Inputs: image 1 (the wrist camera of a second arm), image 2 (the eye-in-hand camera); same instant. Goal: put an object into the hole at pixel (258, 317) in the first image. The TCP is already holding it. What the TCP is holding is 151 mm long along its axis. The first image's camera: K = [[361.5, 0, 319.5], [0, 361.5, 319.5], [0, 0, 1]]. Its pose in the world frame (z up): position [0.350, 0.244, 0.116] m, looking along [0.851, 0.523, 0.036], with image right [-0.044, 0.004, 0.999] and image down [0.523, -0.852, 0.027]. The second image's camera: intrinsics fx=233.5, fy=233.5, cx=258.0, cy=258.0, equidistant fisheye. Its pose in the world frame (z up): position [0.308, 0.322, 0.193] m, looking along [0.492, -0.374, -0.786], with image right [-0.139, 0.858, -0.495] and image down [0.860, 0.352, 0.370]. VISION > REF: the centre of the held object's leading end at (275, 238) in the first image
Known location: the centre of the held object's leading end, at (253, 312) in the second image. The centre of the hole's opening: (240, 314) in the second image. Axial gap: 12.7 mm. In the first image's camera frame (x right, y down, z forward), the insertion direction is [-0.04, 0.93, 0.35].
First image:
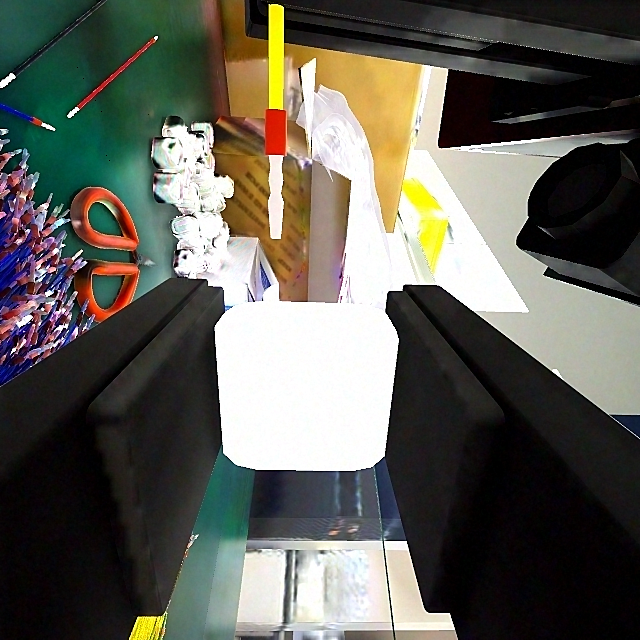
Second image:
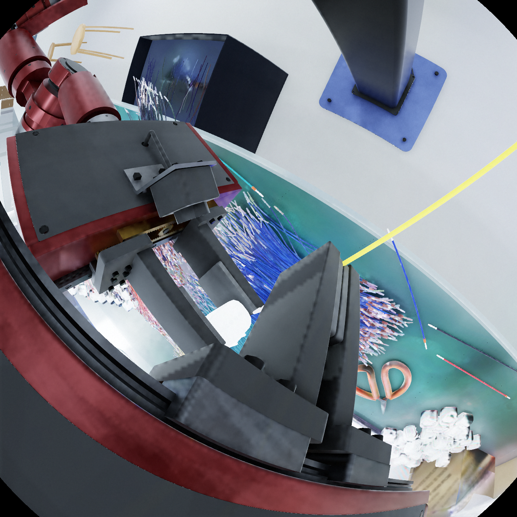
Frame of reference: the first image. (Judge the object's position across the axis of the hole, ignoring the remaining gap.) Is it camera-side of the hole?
No.

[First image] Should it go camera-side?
Yes.
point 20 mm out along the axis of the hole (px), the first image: (255, 188)
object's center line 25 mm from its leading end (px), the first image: (276, 47)
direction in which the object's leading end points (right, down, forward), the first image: [-0.05, 0.93, 0.37]
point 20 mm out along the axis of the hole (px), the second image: (262, 302)
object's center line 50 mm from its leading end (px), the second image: (331, 270)
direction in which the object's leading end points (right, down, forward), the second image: [-0.62, 0.47, 0.63]
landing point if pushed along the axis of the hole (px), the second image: (239, 319)
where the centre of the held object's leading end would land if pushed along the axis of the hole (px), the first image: (276, 313)
